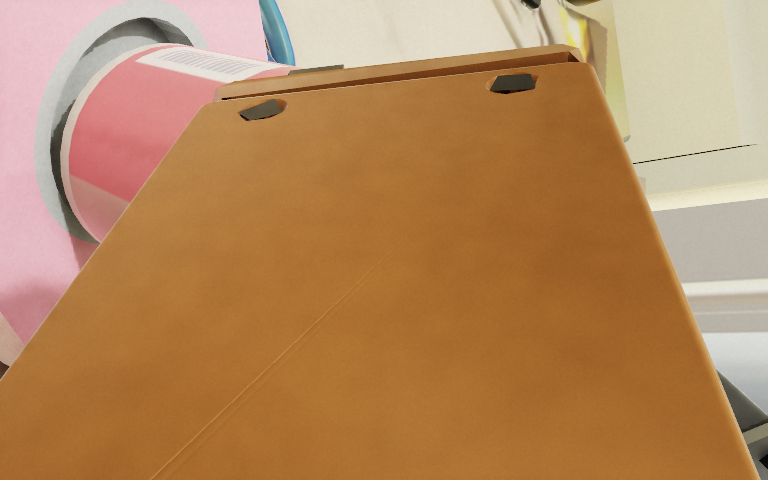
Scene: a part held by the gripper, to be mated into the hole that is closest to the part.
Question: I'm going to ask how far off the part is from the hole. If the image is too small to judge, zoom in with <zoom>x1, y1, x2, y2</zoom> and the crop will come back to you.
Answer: <zoom>0, 0, 370, 370</zoom>
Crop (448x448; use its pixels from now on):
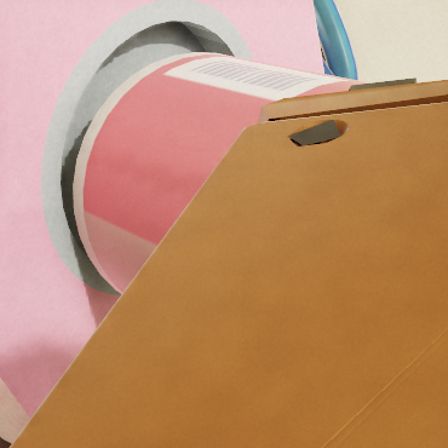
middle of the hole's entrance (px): (166, 153)
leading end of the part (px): (204, 187)
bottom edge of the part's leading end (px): (159, 311)
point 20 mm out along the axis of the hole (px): (218, 172)
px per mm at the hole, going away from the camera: 2.2
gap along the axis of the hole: 17.1 mm
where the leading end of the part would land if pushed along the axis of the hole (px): (160, 171)
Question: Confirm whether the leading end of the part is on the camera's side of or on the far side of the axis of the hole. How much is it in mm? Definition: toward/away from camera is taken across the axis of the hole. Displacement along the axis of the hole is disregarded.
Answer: 0.1 mm to the camera's side
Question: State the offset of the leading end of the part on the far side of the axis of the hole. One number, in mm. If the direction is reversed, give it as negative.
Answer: -0.1
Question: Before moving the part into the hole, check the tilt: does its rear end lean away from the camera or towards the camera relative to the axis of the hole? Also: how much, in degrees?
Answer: 20° towards
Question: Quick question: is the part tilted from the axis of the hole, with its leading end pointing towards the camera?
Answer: no
